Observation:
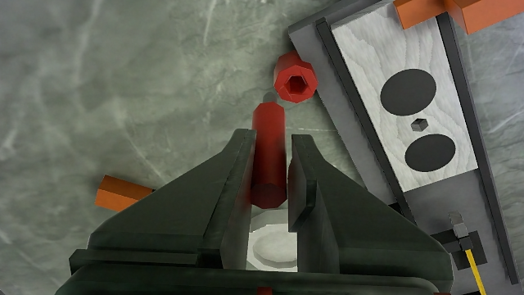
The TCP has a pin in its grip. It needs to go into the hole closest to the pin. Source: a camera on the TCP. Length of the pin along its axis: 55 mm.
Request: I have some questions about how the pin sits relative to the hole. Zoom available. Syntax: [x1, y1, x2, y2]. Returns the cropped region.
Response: [200, 50, 310, 160]
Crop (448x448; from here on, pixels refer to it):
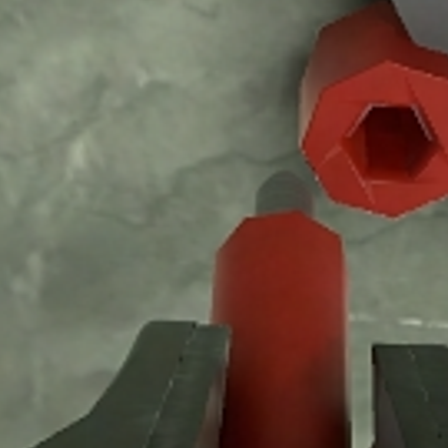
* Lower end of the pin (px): [284, 183]
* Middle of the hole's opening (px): [389, 143]
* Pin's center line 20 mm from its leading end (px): [281, 309]
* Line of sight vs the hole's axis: 30°
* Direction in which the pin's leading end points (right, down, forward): [0.03, -0.67, 0.74]
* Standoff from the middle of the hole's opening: 13 mm
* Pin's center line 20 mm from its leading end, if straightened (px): [282, 297]
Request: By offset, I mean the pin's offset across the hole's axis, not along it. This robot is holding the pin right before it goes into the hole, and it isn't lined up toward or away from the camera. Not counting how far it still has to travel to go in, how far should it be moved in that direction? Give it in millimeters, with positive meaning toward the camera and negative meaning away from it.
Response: -3 mm
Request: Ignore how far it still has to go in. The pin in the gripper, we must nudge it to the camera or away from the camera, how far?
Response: Away from the camera, 3 mm.
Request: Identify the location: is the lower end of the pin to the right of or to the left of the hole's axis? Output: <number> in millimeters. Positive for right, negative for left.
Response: -11
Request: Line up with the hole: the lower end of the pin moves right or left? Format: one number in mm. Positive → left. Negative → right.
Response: -11
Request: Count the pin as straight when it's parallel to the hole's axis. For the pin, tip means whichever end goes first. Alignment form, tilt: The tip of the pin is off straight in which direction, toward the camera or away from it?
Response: The tip is off straight by 4° toward the camera.
